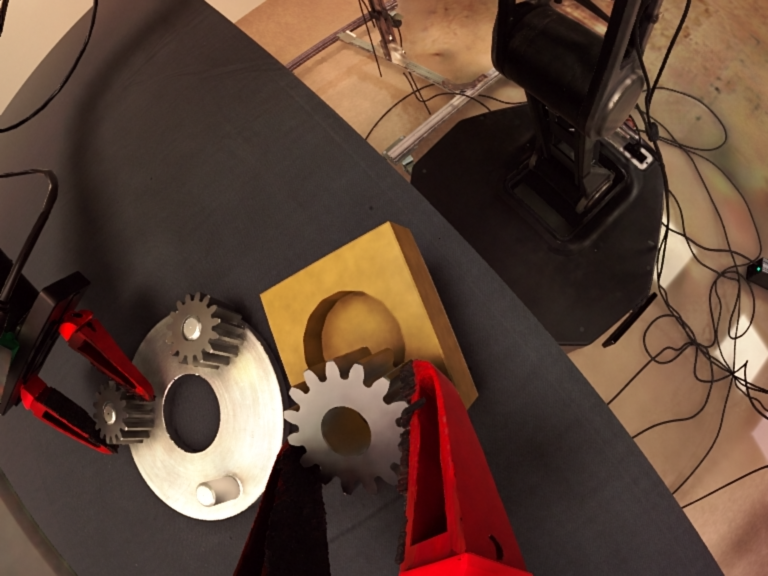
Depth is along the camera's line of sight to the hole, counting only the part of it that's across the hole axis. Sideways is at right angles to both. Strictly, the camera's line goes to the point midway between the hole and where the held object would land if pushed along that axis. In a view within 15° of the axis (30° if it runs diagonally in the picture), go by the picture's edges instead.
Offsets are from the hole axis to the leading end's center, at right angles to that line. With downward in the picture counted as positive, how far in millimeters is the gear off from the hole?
+22.8 mm
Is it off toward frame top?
No
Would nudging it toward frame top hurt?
No
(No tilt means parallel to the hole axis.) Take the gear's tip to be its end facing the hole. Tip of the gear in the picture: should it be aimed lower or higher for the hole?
lower
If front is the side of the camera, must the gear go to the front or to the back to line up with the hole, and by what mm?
To the back, 6.3 mm.
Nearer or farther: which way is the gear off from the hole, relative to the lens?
Nearer
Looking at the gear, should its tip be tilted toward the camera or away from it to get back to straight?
toward
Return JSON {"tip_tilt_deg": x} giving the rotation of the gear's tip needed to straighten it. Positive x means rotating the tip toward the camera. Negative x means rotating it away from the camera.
{"tip_tilt_deg": 4}
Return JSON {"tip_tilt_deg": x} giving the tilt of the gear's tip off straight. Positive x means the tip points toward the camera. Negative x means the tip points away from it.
{"tip_tilt_deg": -4}
